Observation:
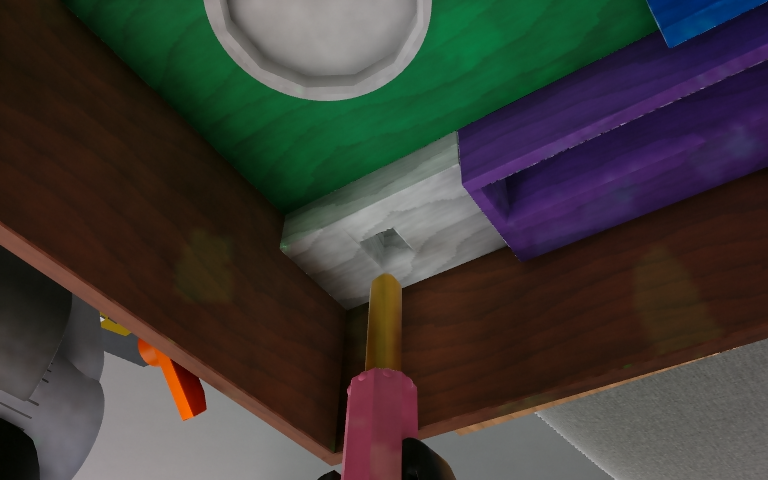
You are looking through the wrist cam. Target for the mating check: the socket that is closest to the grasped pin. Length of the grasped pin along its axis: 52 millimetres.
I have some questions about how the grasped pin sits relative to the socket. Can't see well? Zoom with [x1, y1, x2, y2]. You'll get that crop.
[230, 120, 500, 390]
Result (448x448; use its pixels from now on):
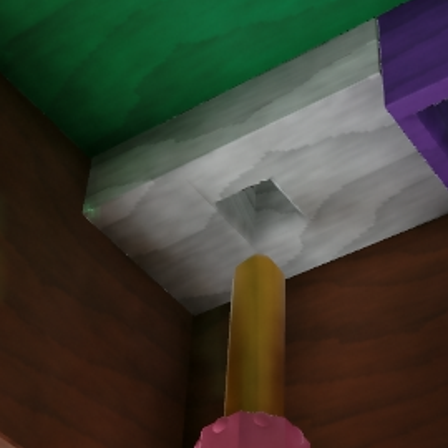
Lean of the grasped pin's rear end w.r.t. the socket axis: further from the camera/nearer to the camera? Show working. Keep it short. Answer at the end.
If it were straight, the grasped pin would be seen about 49° from end-on
It's seen about 40° from end-on
Its rear end leans 49 - 40 = 9° nearer to the camera, so its leading end points further from the camera
So: Nearer
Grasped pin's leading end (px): [259, 262]
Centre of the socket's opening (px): [261, 212]
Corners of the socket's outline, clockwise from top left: [216, 205], [270, 180], [306, 219], [252, 242]
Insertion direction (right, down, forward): [0.03, -0.72, 0.70]
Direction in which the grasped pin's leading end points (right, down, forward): [0.02, -0.60, 0.80]
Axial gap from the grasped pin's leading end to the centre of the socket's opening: 8.9 mm
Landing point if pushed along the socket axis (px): [260, 210]
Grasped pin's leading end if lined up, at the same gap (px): [259, 264]
